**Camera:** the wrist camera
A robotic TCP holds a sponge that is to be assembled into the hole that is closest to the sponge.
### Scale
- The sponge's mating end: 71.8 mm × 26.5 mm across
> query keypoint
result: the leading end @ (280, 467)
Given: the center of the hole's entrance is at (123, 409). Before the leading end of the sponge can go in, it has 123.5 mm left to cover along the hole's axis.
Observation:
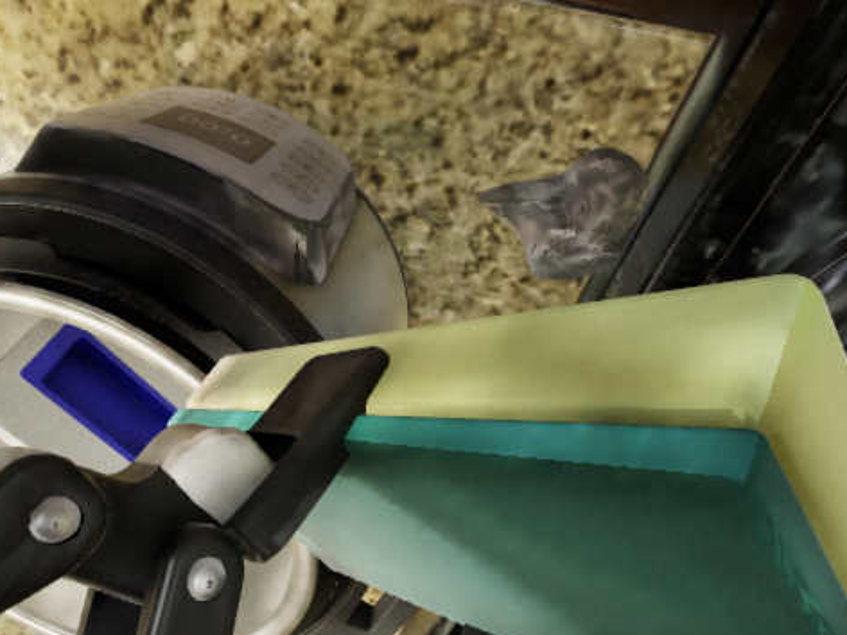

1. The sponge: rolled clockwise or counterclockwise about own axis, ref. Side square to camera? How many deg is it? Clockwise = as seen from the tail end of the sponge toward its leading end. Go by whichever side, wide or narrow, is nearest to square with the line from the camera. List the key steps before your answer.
Across its leading end, its midline runs from (254, 503) to (303, 432)
Square to the camera, that would run from (270, 511) to (289, 424)
So it's rolled about 26° clockwise
=> clockwise, 26°

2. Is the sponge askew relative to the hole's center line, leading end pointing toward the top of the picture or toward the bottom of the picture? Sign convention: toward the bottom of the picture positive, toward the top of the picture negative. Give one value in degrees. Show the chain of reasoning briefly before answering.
Leading end at (280, 467)
50 mm back along its center line: (397, 493)
If it were straight, that would be at (403, 476)
The difference has a component of 17.2 px toward the bottom of the picture
At about 4.58 px/mm, that's 17.2 / 4.58 = 3.8 mm
Its tail end leans asin(3.8 / 50) = 4° that way, so its leading end points toward the top of the picture
=> -4

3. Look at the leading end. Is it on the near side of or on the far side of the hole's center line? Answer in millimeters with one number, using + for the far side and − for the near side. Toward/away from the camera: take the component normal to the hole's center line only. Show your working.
Leading end at (280, 467), hole at (123, 409)
Gap along the axis ≈ 123.5 mm
Pushed straight in, it lands at (136, 457)
Its miss has a component of 12.6 px to the far side
Scale that way ≈ 2.09 px/mm
Offset = 12.6 / 2.09 = 6.0 mm
=> 6.0

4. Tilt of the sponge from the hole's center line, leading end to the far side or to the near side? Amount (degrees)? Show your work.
Leading end at (280, 467)
50 mm back along its center line: (397, 493)
If it were straight, that would be at (403, 476)
The difference has a component of 5.8 px to the near side
At about 3.26 px/mm, that's 5.8 / 3.26 = 1.8 mm
Its tail end leans asin(1.8 / 50) = 2° that way, so its leading end points to the far side
=> far side, 2°

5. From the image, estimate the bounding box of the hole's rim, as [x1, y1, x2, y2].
[38, 334, 197, 480]

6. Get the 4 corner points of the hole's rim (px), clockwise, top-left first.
(81, 334), (197, 433), (163, 480), (38, 381)
